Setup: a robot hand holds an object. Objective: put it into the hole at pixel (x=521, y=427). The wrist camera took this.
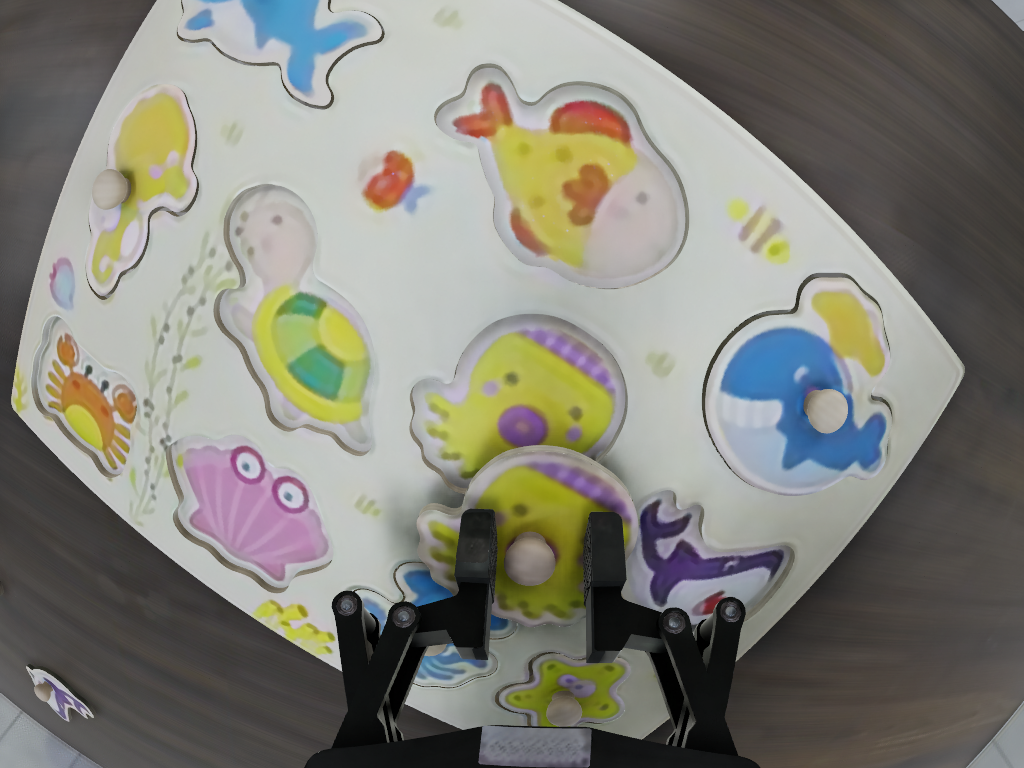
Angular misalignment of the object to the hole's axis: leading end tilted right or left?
right
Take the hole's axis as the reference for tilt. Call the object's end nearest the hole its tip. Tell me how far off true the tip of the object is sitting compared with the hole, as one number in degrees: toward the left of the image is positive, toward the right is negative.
-2°
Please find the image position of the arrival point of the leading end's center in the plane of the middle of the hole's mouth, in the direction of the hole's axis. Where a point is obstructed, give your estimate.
(528, 523)
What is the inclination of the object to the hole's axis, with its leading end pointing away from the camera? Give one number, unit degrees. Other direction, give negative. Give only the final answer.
-3
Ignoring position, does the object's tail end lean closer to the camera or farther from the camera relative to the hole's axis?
farther
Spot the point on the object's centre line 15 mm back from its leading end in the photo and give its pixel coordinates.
(528, 581)
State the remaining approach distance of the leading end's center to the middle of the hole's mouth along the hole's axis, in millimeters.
12.6 mm
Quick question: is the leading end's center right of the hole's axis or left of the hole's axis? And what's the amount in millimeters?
right, 1.7 mm
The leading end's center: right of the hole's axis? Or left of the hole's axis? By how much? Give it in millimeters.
right, 1.7 mm
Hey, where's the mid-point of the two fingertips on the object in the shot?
(540, 535)
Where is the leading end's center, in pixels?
(529, 546)
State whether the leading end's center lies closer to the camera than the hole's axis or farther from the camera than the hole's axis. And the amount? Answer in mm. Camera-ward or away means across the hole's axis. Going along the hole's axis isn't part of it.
farther, 29.8 mm
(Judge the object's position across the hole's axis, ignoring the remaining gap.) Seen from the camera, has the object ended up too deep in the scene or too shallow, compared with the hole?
Too deep
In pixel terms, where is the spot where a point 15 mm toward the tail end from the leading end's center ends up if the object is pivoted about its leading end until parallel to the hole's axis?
(530, 578)
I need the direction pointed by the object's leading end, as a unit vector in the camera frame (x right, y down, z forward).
[0.05, -0.30, 0.95]
